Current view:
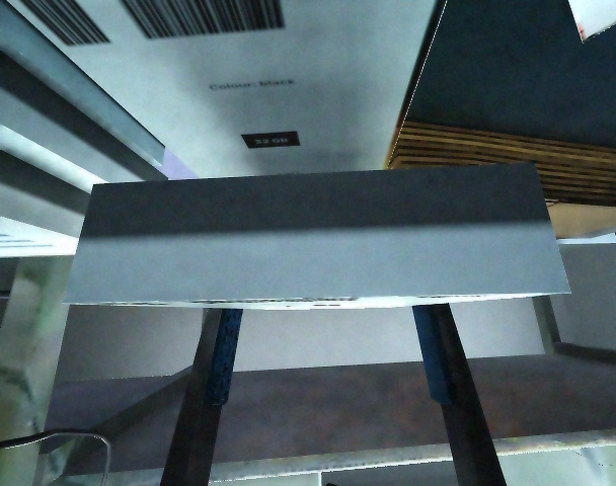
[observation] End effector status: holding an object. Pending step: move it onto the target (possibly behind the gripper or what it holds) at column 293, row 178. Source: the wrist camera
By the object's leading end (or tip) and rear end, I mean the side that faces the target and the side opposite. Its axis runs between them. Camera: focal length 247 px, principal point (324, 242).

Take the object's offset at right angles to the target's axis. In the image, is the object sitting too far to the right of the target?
Yes

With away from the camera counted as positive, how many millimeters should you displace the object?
-11.8 mm

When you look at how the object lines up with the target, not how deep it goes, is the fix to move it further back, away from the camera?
No

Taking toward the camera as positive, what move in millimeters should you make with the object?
11.8 mm
